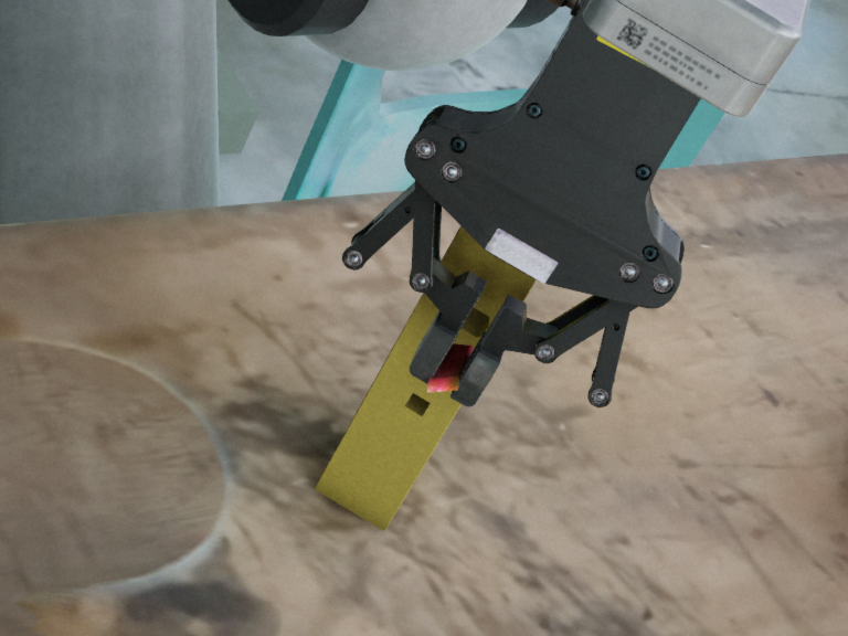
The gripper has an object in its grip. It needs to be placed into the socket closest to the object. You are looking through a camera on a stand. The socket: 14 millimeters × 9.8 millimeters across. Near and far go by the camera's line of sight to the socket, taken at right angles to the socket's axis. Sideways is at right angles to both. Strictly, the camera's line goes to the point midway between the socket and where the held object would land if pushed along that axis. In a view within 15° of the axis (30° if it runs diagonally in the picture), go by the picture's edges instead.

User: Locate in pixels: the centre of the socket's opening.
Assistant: [467, 318]
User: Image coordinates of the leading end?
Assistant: [460, 348]
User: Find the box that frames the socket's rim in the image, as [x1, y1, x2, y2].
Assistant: [446, 299, 489, 337]
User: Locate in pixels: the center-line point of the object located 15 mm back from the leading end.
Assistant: [450, 370]
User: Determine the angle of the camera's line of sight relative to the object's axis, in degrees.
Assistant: 31
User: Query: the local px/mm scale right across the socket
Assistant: 3.1
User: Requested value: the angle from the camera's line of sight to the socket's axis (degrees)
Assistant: 37
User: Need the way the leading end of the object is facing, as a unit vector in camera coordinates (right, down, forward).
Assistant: [0.21, -0.46, 0.86]
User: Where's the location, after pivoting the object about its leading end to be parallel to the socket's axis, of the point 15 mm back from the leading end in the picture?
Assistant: [444, 373]
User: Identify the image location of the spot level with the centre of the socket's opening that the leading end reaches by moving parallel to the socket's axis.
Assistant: [475, 322]
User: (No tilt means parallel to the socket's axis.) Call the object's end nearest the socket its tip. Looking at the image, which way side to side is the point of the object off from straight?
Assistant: Left
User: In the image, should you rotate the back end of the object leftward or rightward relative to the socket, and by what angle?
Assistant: Leftward, 4°
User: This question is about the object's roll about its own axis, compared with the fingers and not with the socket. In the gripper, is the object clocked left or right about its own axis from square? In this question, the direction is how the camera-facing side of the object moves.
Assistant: Left
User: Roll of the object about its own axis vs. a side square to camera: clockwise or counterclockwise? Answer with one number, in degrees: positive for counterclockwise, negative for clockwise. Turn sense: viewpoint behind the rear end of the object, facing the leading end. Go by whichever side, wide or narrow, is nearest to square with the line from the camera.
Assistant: 19
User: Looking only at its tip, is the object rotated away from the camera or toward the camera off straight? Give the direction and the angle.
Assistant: Away from the camera, 8°
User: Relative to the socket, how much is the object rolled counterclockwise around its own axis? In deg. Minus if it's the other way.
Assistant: 25
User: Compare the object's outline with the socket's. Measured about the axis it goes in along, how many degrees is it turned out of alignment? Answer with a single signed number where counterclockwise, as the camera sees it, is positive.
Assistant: +25 degrees
